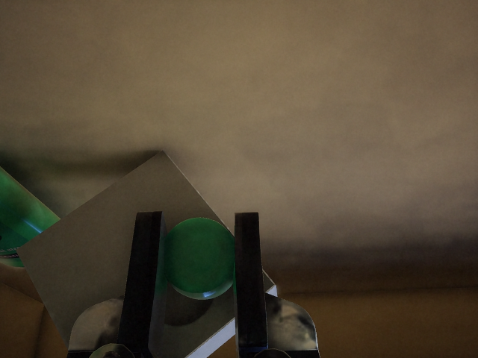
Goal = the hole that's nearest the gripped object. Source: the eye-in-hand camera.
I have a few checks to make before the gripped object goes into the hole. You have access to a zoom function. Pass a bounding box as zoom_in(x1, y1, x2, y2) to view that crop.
zoom_in(110, 138, 330, 358)
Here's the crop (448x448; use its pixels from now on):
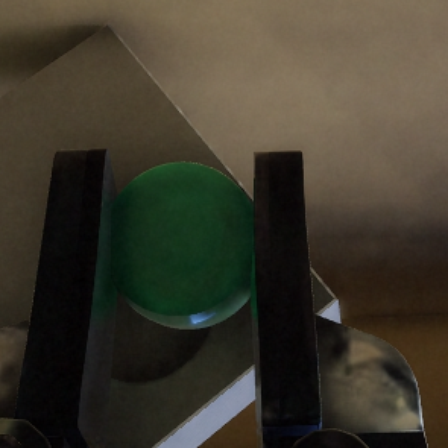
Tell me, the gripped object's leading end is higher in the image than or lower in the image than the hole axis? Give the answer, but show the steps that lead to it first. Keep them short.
Leading end at (189, 253), hole at (142, 307)
Gap along the axis ≈ 11.6 mm
Pushed straight in, it lands at (201, 273)
Its miss has a component of 31.7 px up in the image
Scale that way ≈ 5.97 px/mm
Offset = 31.7 / 5.97 = 5.3 mm
=> higher
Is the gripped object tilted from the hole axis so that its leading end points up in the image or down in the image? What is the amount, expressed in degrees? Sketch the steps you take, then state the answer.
Leading end at (189, 253)
10 mm back along its center line: (182, 241)
If it were straight, that would be at (177, 232)
The difference has a component of 8.4 px down in the image
At about 6.63 px/mm, that's 8.4 / 6.63 = 1.3 mm
Its rear end leans asin(1.3 / 10) = 7° that way, so its leading end points up in the image
=> 7° up
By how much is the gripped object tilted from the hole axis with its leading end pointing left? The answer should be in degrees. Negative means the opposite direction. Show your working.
Leading end at (189, 253)
10 mm back along its center line: (182, 241)
If it were straight, that would be at (177, 232)
The difference has a component of 5.3 px right
At about 6.78 px/mm, that's 5.3 / 6.78 = 0.8 mm
Its rear end leans asin(0.8 / 10) = 5° that way, so its leading end points left
=> 5
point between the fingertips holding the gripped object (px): (182, 185)
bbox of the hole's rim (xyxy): [71, 237, 214, 382]
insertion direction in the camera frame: [0.10, 0.47, 0.88]
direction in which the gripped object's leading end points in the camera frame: [0.02, 0.35, 0.94]
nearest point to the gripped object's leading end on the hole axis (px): (126, 288)
